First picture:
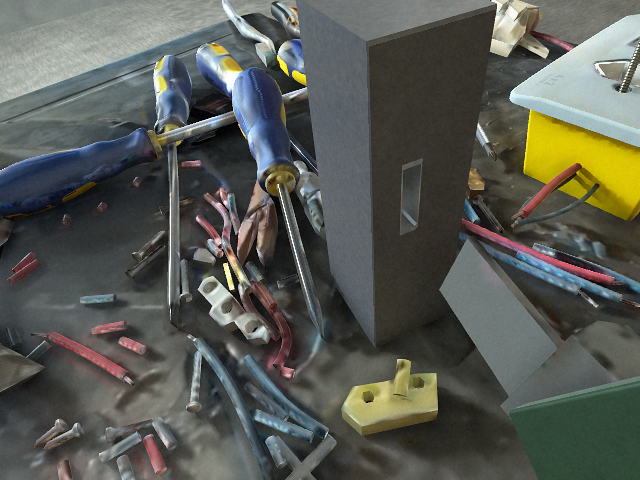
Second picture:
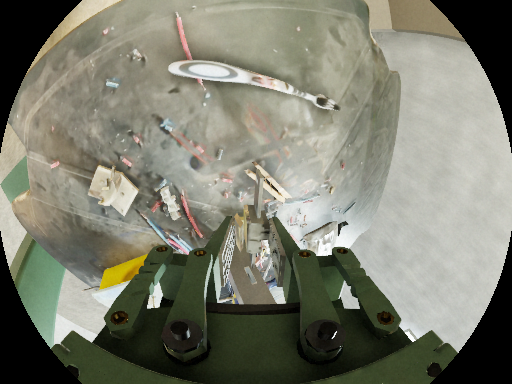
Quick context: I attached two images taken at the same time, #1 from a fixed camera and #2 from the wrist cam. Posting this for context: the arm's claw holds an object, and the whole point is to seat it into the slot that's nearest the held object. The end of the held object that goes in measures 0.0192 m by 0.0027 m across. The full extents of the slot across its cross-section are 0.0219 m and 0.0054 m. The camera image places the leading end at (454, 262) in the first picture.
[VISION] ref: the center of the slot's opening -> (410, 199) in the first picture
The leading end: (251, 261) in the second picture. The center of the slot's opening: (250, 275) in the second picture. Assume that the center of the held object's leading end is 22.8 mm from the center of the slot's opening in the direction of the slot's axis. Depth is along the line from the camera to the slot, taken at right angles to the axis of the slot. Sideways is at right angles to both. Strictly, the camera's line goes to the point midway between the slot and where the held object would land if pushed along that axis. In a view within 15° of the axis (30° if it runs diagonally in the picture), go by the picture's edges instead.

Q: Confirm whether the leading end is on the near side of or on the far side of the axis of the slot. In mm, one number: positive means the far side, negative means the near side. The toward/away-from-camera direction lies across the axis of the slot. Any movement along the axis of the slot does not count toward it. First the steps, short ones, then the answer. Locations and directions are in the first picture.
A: The first picture: leading end at (454, 262), slot at (410, 199)
The second picture: leading end at (251, 261), slot at (250, 275)
Let g be the gap along the axis, d the offset away from the first picture's camera, and s the offset to the right in the first picture
s ≈ -3.2 mm
In the first picture it looks 18.6 mm out along the axis: 0.78 g + 0.63 d + 0.01 s = 18.6
In the second picture it looks 0.4 mm across the axis (right is positive): -0.86 d - 0.52 s = 0.4
Solving: g = 22.7 mm, d = 1.5 mm
Answer: 1.5

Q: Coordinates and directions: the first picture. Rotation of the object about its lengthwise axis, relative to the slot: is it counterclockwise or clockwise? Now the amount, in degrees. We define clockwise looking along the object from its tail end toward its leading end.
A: 14° clockwise

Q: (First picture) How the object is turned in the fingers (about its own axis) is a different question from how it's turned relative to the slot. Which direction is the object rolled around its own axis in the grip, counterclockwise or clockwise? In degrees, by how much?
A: 9° counterclockwise

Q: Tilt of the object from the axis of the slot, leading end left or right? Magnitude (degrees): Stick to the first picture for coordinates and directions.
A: 5° right

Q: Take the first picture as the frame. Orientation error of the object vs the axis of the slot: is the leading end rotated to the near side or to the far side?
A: near side

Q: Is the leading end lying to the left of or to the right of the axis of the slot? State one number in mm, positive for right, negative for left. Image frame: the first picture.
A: -3.2

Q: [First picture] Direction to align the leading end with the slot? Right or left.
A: right
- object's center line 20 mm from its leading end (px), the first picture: (507, 329)
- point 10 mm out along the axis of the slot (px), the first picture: (431, 220)
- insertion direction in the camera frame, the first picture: [-0.41, -0.61, 0.67]
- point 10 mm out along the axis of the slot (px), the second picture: (250, 270)
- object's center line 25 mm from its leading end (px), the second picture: (252, 245)
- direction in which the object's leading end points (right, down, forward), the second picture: [-0.06, 0.89, 0.45]
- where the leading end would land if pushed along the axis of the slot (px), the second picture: (250, 272)
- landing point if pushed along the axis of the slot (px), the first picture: (404, 209)

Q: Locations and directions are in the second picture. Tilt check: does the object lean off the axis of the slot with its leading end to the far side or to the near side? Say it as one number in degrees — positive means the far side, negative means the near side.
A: -6

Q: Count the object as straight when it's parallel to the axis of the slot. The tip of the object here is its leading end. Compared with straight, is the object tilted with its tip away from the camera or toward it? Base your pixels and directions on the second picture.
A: It's tilted with its tip toward the camera.
